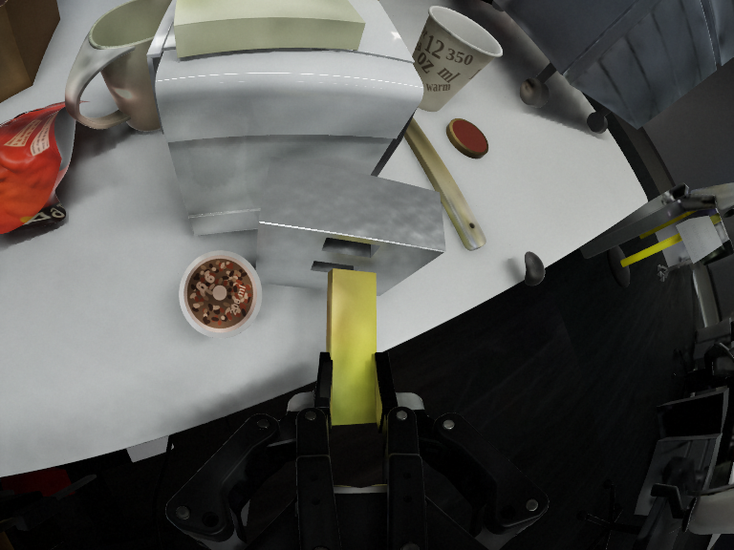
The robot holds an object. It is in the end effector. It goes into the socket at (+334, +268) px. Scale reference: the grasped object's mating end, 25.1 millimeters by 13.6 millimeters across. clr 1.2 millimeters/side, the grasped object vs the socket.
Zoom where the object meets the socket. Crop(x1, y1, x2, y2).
crop(240, 210, 520, 490)
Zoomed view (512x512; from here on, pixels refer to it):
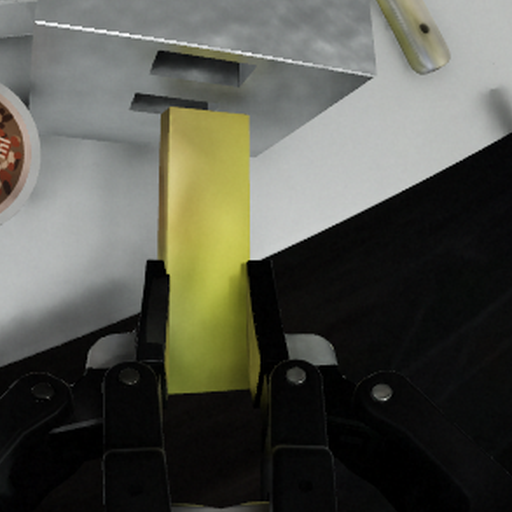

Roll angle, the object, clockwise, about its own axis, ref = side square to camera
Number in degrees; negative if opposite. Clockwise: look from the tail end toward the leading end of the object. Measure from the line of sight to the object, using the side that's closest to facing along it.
18

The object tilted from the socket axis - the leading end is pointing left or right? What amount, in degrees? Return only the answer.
left, 1°

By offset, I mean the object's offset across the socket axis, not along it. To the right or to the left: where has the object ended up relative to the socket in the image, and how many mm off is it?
To the right, 9.5 mm

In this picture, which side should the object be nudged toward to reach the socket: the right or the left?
It should be nudged toward the left.

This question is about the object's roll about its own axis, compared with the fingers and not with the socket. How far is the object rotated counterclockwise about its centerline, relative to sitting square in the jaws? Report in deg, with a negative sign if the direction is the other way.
-17

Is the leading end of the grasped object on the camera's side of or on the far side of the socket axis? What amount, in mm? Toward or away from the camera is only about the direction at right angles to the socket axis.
camera's side, 8.7 mm

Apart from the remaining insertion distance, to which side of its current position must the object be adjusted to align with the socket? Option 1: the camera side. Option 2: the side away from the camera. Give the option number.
2

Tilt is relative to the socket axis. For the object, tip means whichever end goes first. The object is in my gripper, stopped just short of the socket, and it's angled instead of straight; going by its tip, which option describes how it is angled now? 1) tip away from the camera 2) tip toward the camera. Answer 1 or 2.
2

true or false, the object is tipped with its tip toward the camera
true
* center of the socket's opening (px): (173, 107)
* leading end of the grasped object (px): (204, 112)
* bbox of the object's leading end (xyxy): [158, 103, 251, 121]
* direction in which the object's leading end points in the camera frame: [0.00, -0.97, 0.24]
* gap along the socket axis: 4.6 mm
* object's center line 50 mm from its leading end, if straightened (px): (201, 281)
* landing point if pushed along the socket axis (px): (204, 98)
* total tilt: 5°
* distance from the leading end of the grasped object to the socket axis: 12.9 mm
